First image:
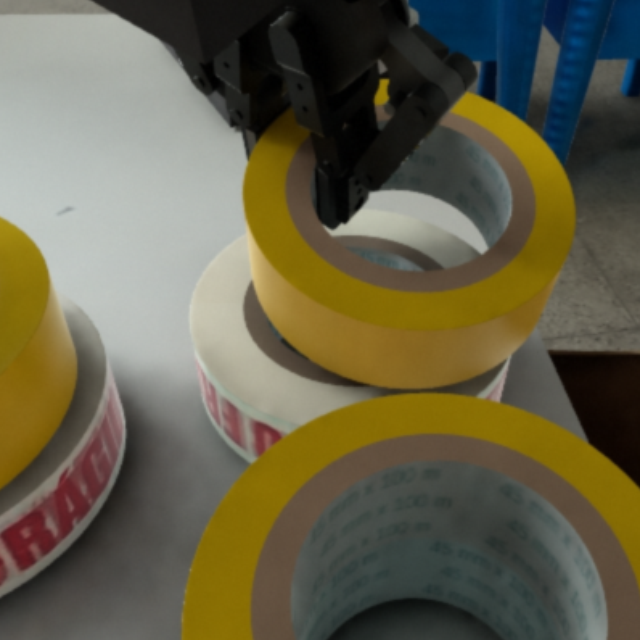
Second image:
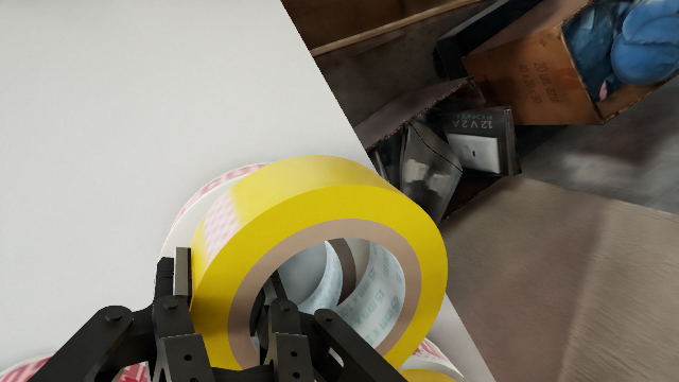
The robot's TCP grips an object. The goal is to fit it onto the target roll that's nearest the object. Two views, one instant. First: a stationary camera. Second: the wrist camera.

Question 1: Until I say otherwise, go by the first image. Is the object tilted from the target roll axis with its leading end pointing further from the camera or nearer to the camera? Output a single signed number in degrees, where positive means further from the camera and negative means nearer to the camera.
12.7
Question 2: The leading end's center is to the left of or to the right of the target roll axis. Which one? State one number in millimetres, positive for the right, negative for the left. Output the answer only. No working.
18.6
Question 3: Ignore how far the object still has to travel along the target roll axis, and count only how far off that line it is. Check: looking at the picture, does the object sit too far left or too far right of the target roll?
Too far right
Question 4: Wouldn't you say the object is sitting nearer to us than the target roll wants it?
No
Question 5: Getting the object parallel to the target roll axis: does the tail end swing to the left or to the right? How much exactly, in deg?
left, 1.8°
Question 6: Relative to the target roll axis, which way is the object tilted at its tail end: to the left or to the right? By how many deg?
right, 1.8°
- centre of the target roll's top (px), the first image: [355, 302]
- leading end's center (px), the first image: [401, 257]
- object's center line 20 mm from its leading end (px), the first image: [406, 227]
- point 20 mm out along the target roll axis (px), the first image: [357, 267]
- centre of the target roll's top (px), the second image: [280, 286]
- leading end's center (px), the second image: [306, 264]
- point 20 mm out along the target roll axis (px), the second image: [285, 301]
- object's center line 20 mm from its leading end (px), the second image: [318, 284]
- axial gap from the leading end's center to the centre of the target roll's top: 16.0 mm
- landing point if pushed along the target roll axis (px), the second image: [301, 254]
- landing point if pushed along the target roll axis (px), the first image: [399, 285]
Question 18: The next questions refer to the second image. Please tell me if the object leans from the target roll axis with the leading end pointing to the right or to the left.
left
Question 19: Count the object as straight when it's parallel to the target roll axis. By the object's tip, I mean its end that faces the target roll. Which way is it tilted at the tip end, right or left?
left
